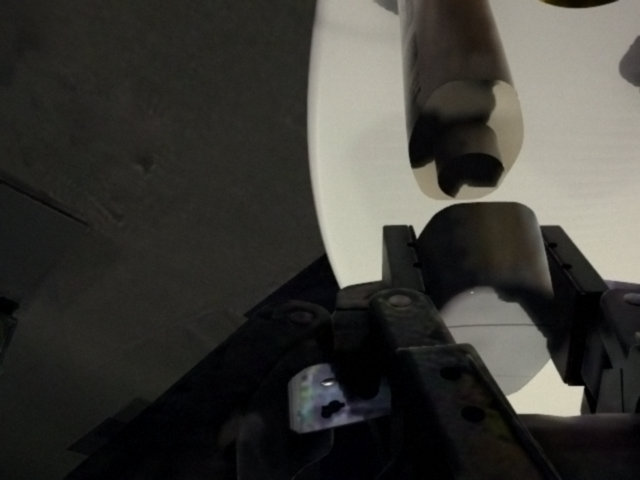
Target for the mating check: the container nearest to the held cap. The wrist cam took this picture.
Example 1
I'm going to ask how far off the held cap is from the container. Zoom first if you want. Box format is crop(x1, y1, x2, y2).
crop(280, 80, 640, 440)
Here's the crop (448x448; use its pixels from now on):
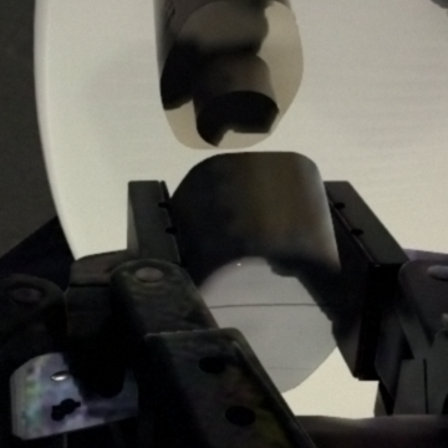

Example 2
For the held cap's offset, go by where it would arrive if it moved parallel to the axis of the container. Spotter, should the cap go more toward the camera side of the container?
No

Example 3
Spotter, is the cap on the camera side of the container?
Yes

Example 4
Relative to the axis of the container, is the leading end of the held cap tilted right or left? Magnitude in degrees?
1° left

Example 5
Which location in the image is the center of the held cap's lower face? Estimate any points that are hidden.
(240, 233)

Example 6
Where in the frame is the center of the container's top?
(238, 120)

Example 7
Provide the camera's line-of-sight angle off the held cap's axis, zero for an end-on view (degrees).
53

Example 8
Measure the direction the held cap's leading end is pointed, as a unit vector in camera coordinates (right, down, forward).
[0.01, -0.76, 0.65]

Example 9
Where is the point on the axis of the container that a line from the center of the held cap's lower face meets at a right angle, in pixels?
(260, 243)

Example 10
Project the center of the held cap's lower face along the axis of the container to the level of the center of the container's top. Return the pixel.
(221, 110)
